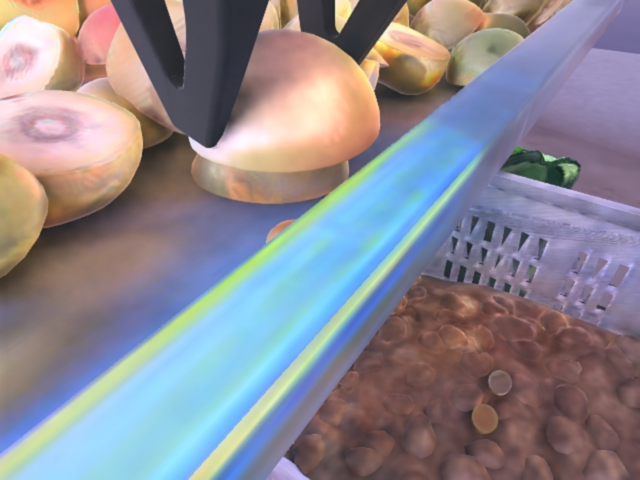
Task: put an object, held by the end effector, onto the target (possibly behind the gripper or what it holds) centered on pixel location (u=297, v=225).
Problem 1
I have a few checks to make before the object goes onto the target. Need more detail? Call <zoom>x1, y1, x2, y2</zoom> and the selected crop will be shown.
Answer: <zoom>110, 0, 420, 310</zoom>
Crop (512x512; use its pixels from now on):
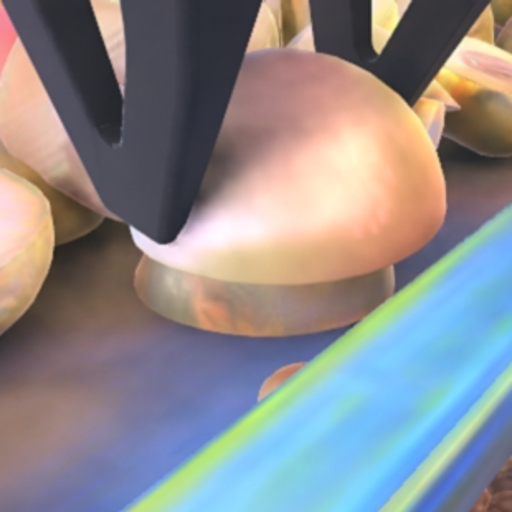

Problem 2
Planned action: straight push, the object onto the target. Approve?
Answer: Yes. It's lined up and straight, so push it straight on.
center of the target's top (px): (309, 371)
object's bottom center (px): (289, 210)
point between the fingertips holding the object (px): (262, 173)
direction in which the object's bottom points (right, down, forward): [0.02, 0.78, 0.63]
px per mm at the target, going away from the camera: 2.9
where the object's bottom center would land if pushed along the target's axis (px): (303, 370)
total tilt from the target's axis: 1.1 deg
